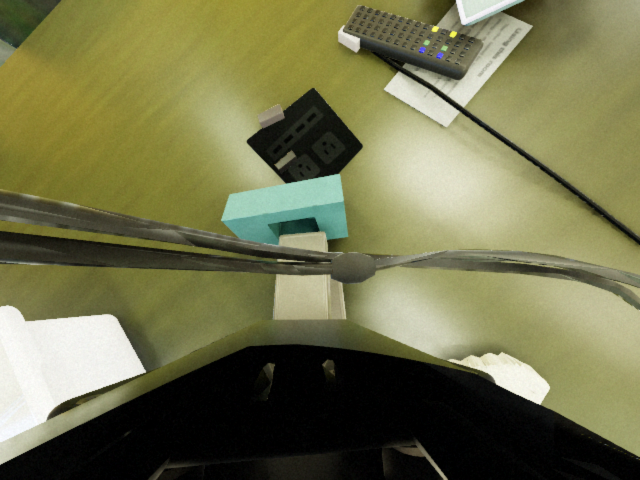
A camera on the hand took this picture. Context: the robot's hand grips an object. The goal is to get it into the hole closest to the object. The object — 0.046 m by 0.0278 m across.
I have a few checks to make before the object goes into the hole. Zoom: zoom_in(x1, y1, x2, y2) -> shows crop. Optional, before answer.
zoom_in(250, 190, 400, 340)
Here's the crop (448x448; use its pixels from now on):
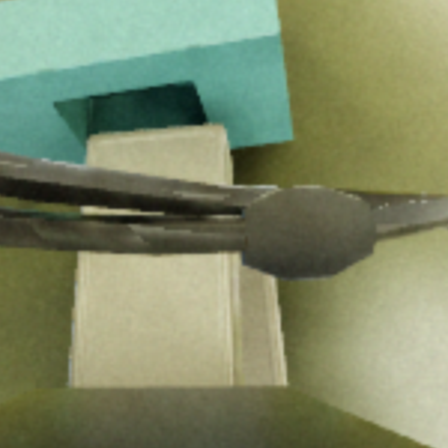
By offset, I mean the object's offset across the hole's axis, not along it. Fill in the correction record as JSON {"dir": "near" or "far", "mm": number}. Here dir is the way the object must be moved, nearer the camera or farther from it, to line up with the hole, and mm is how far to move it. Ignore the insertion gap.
{"dir": "near", "mm": 6.8}
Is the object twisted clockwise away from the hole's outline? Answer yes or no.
Yes
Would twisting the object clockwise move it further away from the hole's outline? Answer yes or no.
Yes
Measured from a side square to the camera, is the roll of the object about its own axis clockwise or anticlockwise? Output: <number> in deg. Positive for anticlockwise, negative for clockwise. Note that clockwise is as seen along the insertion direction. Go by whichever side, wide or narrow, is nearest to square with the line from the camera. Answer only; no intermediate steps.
11
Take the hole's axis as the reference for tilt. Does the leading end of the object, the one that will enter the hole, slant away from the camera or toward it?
toward
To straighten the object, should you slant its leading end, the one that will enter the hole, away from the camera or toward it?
away
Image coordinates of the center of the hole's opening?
[135, 118]
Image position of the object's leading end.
[163, 146]
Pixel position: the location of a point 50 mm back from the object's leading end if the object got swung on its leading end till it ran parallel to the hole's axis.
[161, 285]
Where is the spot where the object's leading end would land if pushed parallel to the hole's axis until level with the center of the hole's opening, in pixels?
[163, 130]
